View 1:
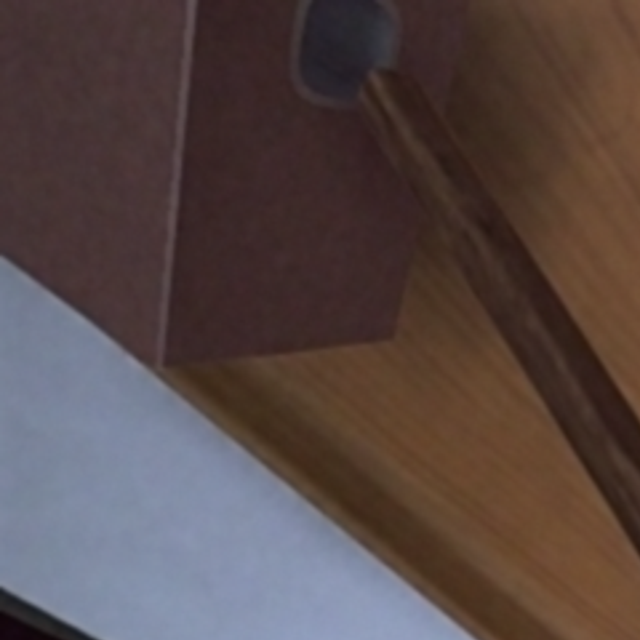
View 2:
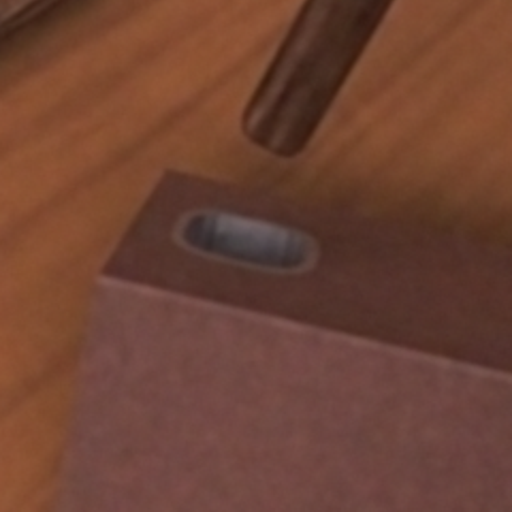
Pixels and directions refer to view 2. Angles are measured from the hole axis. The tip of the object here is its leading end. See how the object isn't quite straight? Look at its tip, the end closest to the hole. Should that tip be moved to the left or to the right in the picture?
Right

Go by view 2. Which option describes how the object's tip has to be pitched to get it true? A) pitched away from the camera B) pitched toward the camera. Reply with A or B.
B

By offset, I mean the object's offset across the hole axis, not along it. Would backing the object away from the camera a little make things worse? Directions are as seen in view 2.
No
